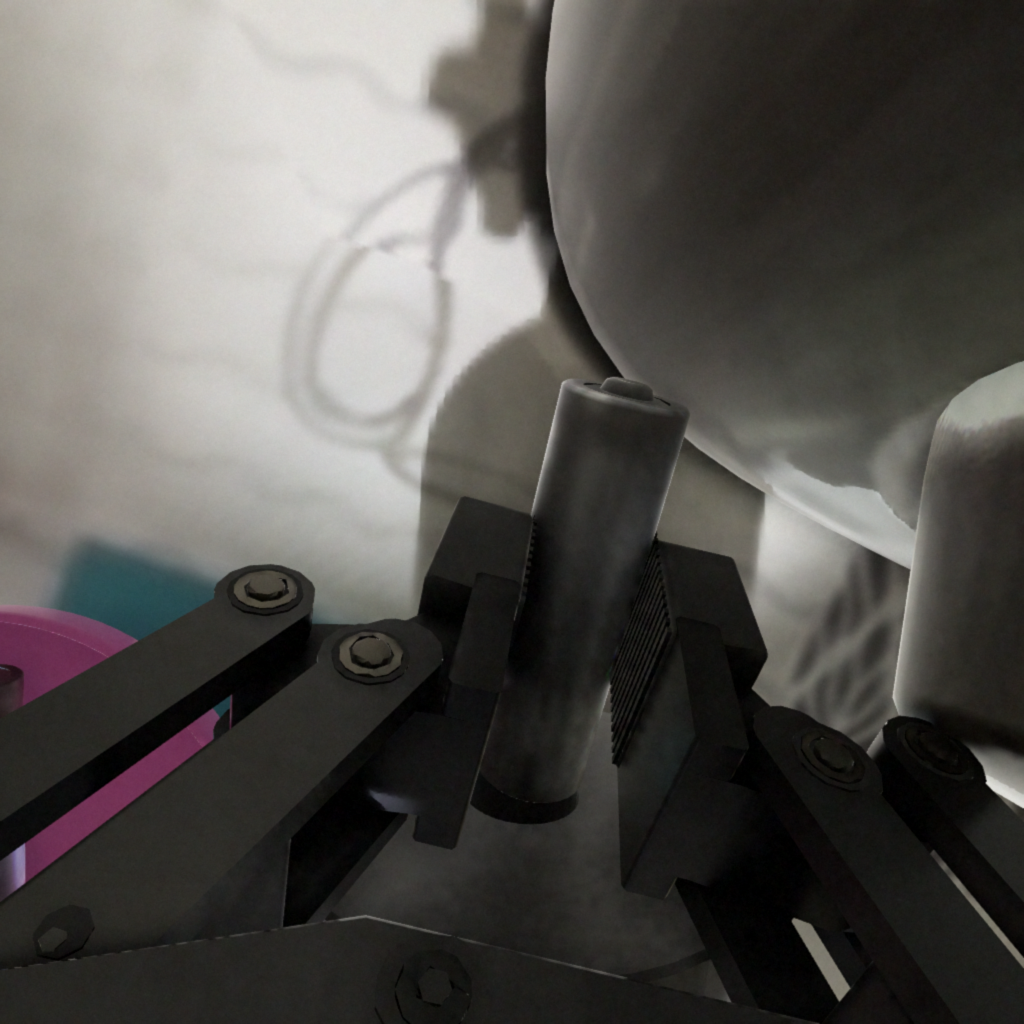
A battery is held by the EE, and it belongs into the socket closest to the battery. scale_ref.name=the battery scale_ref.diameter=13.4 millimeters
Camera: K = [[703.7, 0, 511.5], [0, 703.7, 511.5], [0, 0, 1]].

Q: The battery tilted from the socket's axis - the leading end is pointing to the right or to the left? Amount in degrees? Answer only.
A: Left, 8°
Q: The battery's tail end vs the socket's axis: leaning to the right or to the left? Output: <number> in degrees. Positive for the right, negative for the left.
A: 8
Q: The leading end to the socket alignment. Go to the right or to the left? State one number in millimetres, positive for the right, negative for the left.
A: -1
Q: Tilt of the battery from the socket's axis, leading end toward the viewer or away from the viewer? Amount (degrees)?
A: Away, 9°
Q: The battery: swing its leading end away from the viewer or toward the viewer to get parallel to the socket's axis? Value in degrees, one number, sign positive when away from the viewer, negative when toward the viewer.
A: -9
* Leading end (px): [527, 766]
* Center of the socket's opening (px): [520, 789]
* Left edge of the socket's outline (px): [462, 782]
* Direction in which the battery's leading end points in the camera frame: [-0.21, 0.93, 0.30]
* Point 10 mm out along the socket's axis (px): [528, 713]
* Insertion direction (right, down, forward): [-0.09, 0.99, 0.14]
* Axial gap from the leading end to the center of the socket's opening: 3 mm
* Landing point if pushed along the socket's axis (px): [525, 790]
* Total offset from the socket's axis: 1 mm
